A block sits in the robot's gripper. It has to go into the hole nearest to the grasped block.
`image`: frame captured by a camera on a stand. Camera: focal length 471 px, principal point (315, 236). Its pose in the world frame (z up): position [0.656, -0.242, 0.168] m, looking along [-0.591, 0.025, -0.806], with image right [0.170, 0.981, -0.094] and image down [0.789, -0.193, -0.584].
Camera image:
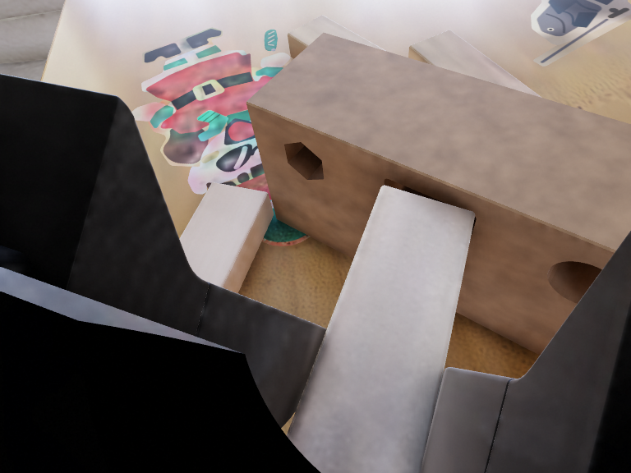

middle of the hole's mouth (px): (425, 215)
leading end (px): (421, 215)
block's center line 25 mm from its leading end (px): (399, 291)
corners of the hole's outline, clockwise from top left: (384, 177), (477, 216), (466, 253), (383, 214)
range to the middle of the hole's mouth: 13.5 cm
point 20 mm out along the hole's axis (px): (389, 267)
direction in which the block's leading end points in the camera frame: [0.34, -0.74, 0.58]
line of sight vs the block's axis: 48°
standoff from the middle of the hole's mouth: 4.4 mm
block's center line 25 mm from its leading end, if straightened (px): (372, 285)
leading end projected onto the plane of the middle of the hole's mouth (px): (429, 204)
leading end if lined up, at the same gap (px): (418, 226)
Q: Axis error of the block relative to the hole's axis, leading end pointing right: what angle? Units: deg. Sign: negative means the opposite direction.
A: -14
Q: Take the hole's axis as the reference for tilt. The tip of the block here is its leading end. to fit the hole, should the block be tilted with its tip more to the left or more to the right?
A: right
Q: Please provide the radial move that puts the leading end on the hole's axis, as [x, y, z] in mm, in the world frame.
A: [-0.4, -0.4, -5.2]
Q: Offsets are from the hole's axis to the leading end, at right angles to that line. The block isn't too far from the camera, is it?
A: No, it isn't.
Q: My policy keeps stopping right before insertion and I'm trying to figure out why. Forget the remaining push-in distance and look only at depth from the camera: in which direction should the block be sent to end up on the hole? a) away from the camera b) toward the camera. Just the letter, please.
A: a
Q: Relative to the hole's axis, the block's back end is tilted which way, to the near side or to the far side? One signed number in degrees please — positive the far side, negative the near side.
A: -8
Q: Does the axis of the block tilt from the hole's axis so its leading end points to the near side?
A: no
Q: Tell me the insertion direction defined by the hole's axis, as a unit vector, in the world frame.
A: [-0.71, 0.71, 0.00]
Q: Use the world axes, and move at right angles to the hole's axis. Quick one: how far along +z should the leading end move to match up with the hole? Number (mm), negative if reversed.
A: -5.2
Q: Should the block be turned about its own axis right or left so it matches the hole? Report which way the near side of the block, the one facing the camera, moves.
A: left
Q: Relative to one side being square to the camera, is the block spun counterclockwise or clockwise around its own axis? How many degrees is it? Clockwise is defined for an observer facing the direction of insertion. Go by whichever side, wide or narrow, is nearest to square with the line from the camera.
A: 3° clockwise
